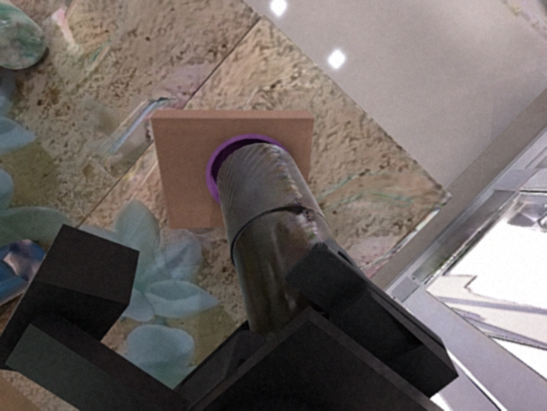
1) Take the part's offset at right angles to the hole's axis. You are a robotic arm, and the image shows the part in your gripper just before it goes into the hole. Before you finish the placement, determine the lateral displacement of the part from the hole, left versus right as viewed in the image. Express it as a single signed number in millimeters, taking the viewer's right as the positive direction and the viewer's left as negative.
+6.0 mm
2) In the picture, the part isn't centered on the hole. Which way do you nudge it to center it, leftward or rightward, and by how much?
Leftward, 6.0 mm
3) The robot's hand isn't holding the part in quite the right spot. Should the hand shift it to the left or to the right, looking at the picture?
It should shift it to the left.
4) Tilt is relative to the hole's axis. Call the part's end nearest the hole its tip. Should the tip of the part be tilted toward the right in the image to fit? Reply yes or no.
yes
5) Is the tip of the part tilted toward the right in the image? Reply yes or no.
no
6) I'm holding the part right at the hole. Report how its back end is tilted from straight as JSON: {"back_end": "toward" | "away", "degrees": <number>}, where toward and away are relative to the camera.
{"back_end": "away", "degrees": 7}
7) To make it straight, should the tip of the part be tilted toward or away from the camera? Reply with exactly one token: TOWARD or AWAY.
AWAY
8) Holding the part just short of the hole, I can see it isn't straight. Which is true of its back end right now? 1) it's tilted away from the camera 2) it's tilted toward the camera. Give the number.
1
